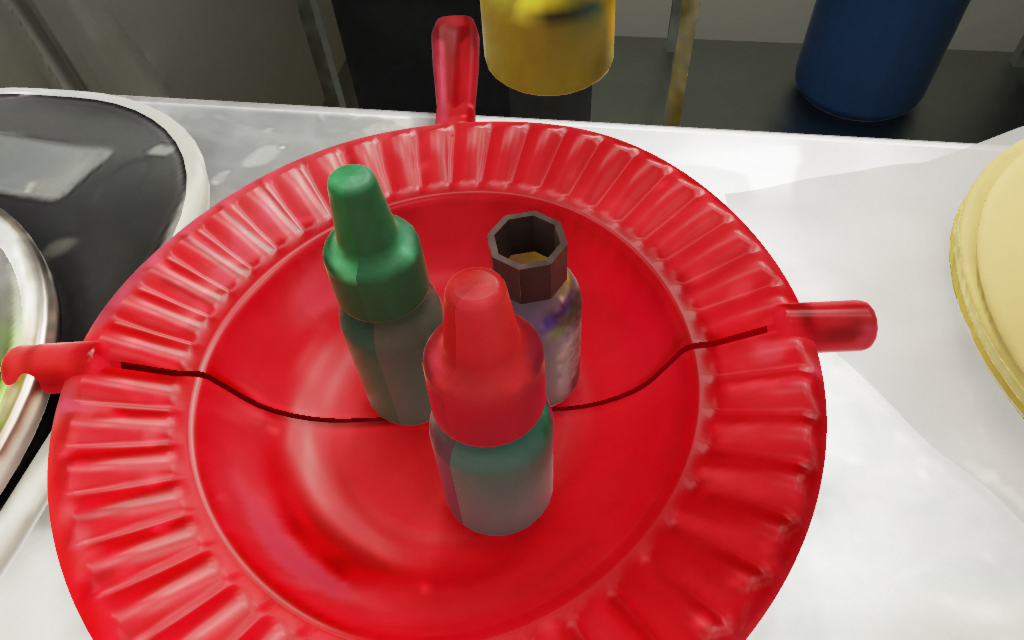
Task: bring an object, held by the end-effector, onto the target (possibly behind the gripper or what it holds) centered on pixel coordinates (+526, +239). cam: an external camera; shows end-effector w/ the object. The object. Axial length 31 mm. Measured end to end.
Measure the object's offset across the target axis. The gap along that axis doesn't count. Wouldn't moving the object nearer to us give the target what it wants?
Yes
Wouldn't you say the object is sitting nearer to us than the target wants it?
No
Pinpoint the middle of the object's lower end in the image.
(548, 59)
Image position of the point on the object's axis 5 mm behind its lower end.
(548, 30)
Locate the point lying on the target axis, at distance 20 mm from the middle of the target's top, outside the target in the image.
(523, 162)
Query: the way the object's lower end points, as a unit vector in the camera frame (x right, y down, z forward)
[0.05, 0.60, 0.80]
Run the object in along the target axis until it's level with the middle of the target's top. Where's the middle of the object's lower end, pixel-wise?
(550, 229)
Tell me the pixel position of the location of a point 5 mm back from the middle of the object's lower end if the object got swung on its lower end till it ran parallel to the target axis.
(548, 30)
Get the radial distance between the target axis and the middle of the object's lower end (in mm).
5.4 mm
